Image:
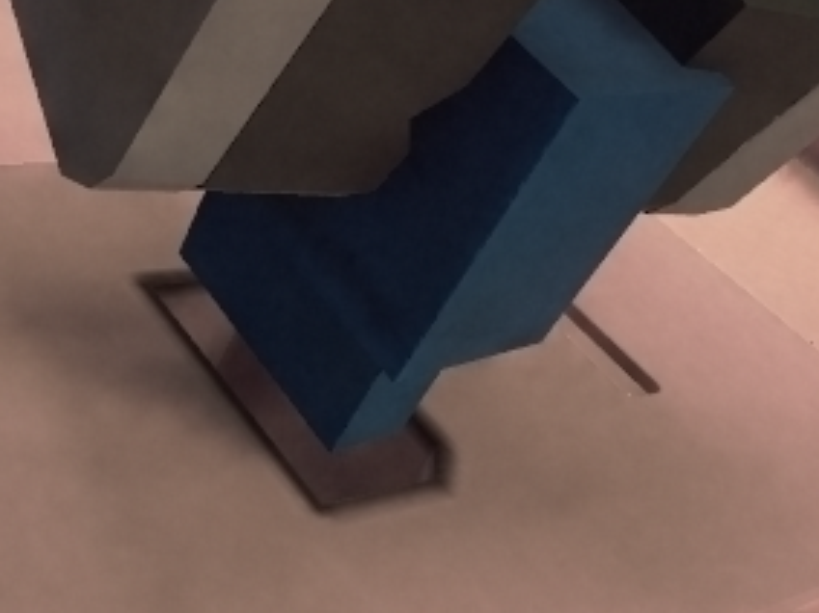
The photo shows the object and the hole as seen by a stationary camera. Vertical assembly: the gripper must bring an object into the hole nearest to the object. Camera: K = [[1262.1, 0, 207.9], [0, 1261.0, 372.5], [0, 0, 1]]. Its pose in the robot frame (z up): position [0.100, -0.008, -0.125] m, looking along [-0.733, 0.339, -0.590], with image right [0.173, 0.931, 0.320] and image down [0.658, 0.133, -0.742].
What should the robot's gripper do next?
Swing the object's top 3 degrees left and 5 degrees away from the camera, pivoting on its lower end. Turn it 3 degrees clockwise, as seen from its top. Move the object 1.3 mm right and 1.8 mm away from the camera. Then guide it straight in.
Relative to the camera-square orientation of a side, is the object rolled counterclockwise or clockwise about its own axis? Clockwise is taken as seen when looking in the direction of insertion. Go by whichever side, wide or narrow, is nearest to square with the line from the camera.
clockwise
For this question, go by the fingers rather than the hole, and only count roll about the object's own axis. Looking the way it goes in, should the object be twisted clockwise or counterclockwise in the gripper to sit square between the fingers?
It should be twisted clockwise in the gripper.
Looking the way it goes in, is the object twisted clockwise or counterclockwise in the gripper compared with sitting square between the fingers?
It's twisted counterclockwise in the gripper.
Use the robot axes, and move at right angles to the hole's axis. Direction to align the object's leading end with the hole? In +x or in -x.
-x
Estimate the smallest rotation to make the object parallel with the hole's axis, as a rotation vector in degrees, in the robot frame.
[1, -6, 0]
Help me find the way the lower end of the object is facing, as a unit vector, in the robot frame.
[-0.10, -0.01, -0.99]
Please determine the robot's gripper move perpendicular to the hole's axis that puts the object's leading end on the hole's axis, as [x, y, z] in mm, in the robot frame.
[-1.0, 2.0, 0.0]
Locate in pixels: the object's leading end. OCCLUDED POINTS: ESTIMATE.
(298, 336)
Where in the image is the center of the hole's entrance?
(302, 375)
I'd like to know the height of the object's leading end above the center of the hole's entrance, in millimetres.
3.6 mm
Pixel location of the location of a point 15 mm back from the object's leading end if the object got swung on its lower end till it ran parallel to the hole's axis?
(399, 125)
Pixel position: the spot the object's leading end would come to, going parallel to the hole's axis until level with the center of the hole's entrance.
(277, 381)
